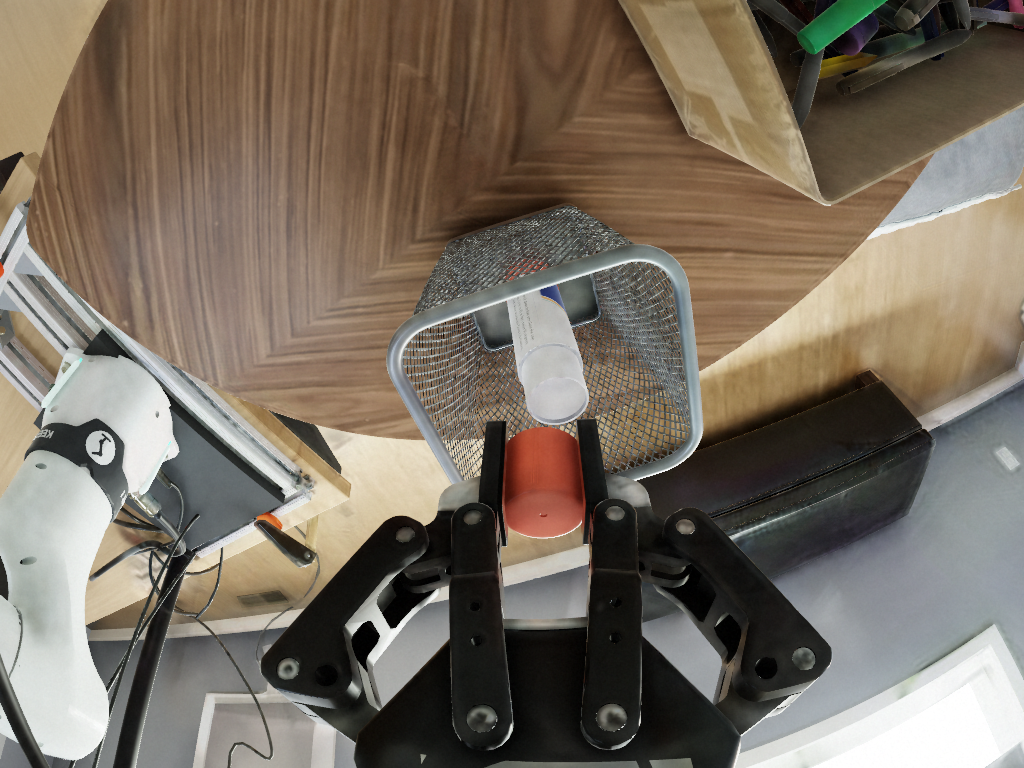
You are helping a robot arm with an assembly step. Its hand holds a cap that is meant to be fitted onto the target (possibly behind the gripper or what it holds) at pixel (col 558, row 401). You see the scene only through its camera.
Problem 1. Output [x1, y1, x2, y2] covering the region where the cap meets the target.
[430, 350, 660, 580]
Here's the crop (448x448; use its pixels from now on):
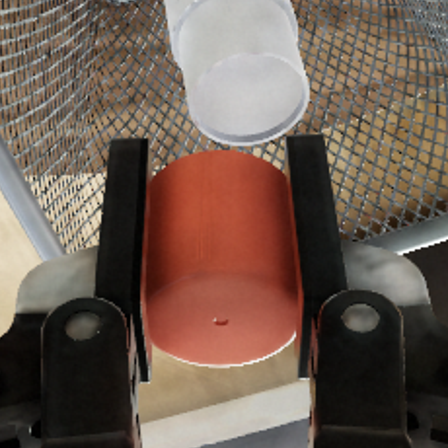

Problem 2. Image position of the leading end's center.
(219, 204)

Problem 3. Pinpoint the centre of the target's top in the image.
(249, 100)

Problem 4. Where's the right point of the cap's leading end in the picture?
(295, 195)

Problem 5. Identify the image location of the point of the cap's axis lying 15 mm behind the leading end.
(220, 269)

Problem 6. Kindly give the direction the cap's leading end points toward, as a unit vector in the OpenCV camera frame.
[0.03, -0.62, 0.79]

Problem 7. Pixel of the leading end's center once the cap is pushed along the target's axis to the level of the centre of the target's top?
(206, 127)

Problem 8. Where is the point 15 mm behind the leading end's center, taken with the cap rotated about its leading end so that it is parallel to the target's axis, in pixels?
(231, 269)

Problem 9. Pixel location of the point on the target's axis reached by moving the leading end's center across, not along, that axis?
(267, 176)

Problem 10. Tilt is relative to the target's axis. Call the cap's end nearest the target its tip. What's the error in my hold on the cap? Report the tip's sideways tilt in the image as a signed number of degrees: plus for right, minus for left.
6°

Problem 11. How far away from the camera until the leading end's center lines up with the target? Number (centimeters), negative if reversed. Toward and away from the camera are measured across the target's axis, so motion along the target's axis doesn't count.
-0.4
